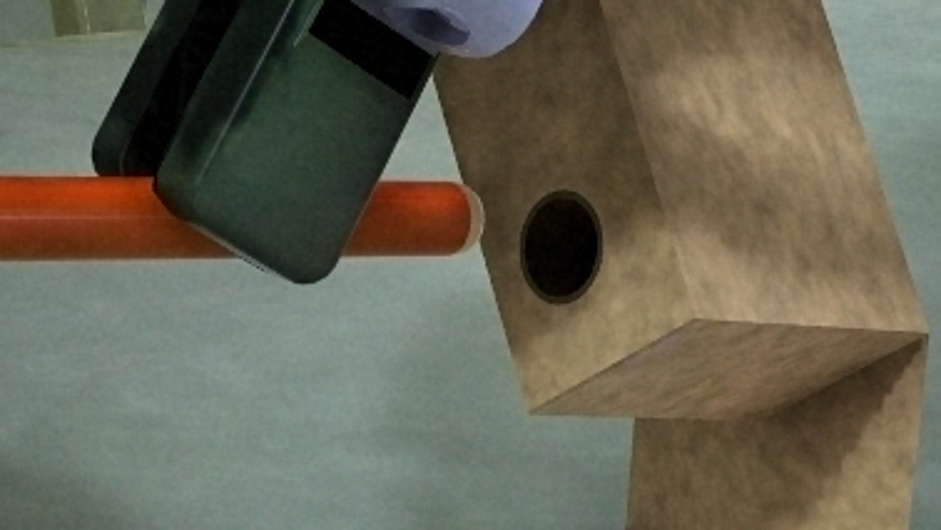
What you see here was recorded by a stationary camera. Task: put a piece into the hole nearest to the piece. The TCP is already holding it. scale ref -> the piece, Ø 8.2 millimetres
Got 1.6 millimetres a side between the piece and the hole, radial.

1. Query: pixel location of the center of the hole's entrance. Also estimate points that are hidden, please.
(560, 247)
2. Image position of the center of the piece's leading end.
(462, 218)
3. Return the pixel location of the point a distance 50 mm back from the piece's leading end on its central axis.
(88, 218)
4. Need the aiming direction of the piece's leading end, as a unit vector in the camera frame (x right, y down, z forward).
[0.70, -0.04, 0.71]
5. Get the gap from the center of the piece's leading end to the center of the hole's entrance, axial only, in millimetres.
16.7 mm
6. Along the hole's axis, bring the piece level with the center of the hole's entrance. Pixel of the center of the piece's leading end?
(566, 228)
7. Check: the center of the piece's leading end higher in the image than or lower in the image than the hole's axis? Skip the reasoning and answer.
higher
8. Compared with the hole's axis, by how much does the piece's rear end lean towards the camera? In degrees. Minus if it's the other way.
-1
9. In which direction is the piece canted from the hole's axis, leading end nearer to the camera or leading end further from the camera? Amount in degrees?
nearer, 1°
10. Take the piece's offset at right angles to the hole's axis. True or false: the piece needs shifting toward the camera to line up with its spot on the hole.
False
